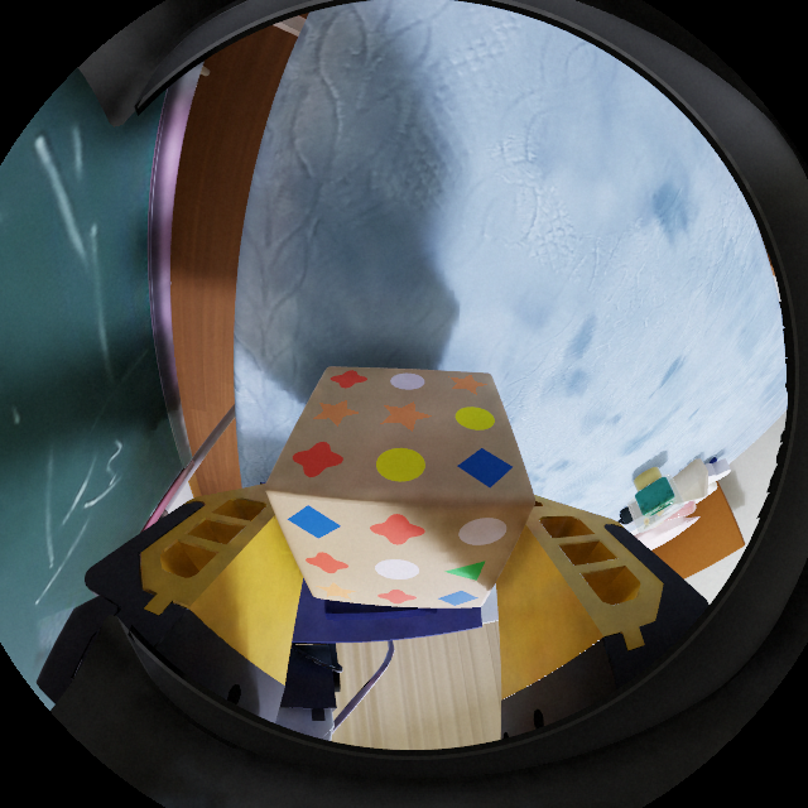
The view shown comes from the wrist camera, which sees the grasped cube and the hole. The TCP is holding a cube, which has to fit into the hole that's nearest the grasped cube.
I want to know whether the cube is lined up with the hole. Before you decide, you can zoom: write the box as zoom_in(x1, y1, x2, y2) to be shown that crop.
zoom_in(260, 330, 550, 620)
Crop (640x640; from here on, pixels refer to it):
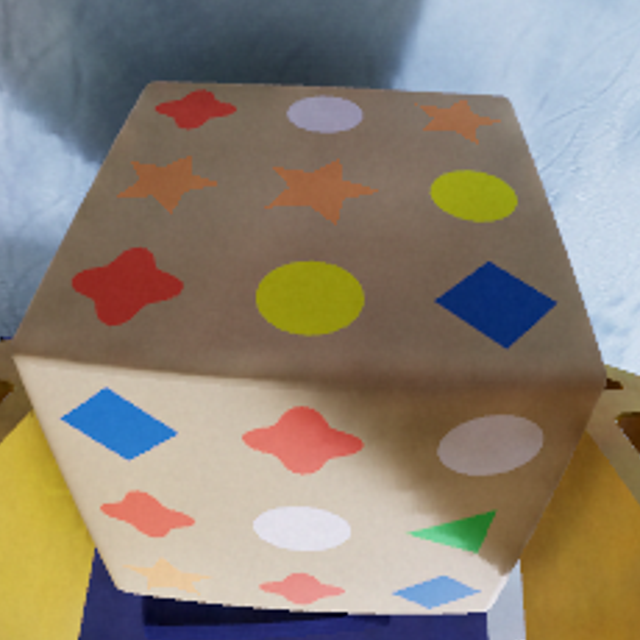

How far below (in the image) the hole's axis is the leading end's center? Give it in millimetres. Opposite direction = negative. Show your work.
Leading end at (312, 462), hole at (266, 519)
Gap along the axis ≈ 56.8 mm
Pushed straight in, it lands at (251, 488)
Its miss has a component of 29.6 px toward the top of the picture
Scale that way ≈ 3.99 px/mm
Offset = 29.6 / 3.99 = 7.4 mm
Answer: -7.4

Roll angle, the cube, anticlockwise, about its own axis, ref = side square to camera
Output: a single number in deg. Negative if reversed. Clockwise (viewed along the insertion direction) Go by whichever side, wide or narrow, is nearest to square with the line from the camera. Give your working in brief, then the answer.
Across its leading end, its midline runs from (149, 449) to (476, 466)
Square to the camera, that would run from (148, 453) to (475, 461)
So it's rolled about 2° clockwise
Answer: -2

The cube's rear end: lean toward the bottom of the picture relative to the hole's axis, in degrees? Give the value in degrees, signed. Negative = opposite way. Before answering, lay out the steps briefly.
Leading end at (312, 462)
50 mm back along its center line: (317, 230)
If it were straight, that would be at (434, 403)
The difference has a component of 185.8 px toward the top of the picture
At about 8.42 px/mm, that's 185.8 / 8.42 = 22.1 mm
Its rear end leans asin(22.1 / 50) = 26° that way, so its leading end points toward the bottom of the picture
Answer: -26

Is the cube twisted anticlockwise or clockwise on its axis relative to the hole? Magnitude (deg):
10° clockwise

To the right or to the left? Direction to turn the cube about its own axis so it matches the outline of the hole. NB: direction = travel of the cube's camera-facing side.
right

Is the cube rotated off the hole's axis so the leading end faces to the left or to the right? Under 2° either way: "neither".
right

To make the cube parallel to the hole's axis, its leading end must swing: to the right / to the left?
left
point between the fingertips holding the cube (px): (313, 369)
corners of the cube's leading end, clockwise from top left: (179, 334), (461, 348), (491, 615), (115, 593)
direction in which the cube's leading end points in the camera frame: [-0.02, 0.84, 0.54]
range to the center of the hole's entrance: 17.8 cm
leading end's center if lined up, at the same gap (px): (333, 505)
